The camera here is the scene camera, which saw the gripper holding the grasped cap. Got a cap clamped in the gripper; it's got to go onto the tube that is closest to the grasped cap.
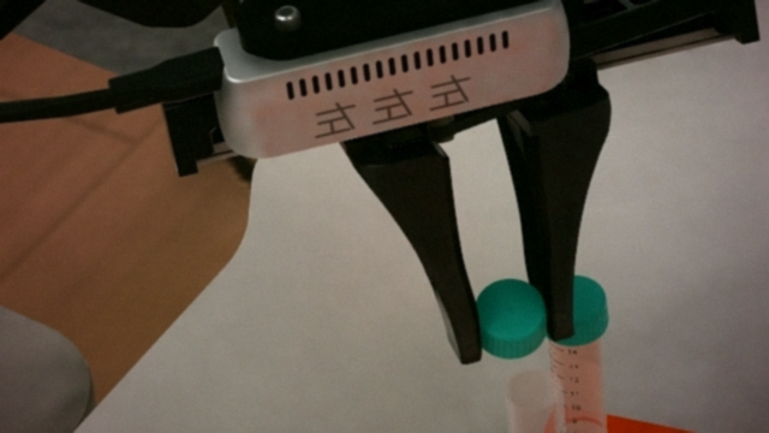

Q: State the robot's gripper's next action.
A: Tilt the cap's tail end 4° to the left and 16° away from the viewer, pivoting on its lower end. Move the cap 5.1 mm to the right and 2.2 mm toward the viewer. Then push it straight on.
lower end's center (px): [509, 326]
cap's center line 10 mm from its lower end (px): [510, 309]
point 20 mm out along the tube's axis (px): [529, 341]
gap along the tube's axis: 24.7 mm
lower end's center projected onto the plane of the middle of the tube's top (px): [515, 385]
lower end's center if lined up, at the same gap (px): [528, 330]
